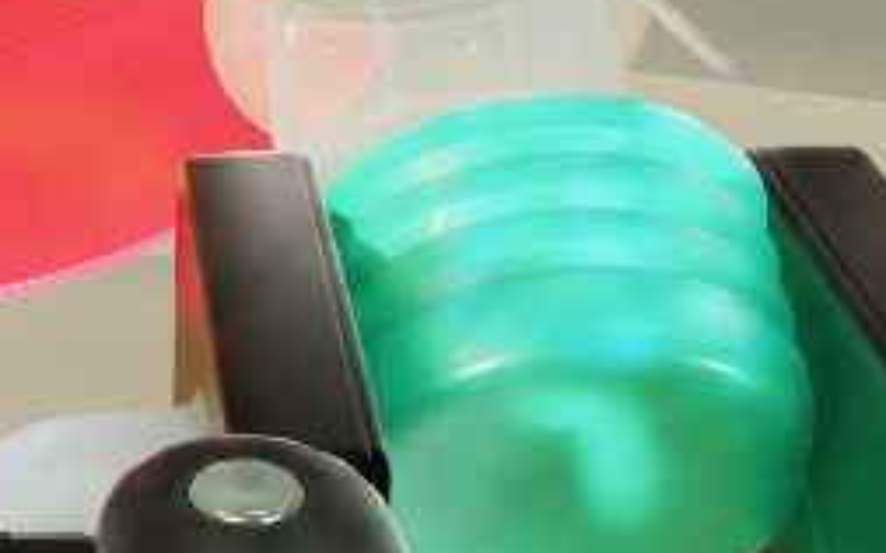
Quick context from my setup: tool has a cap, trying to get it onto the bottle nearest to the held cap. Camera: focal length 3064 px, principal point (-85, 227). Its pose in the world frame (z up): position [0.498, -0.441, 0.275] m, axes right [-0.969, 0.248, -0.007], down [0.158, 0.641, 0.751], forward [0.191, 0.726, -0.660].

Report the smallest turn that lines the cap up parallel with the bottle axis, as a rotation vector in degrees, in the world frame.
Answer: [2, 0, 0]
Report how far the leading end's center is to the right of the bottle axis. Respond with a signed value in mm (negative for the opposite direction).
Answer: 3.4
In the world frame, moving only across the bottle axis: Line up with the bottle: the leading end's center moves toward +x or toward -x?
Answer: +x
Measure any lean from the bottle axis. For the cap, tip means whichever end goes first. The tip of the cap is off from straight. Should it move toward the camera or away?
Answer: away
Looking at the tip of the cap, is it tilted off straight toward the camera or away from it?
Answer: Toward
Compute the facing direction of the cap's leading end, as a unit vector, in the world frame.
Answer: [0.00, -0.04, -1.00]
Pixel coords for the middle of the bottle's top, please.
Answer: (456, 213)
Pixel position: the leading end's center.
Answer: (525, 241)
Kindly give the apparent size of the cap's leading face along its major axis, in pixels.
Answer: 490
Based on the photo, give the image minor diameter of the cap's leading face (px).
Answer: 295
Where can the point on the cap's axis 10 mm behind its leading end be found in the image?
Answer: (551, 391)
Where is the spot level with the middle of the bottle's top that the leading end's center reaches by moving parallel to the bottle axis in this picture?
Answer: (520, 209)
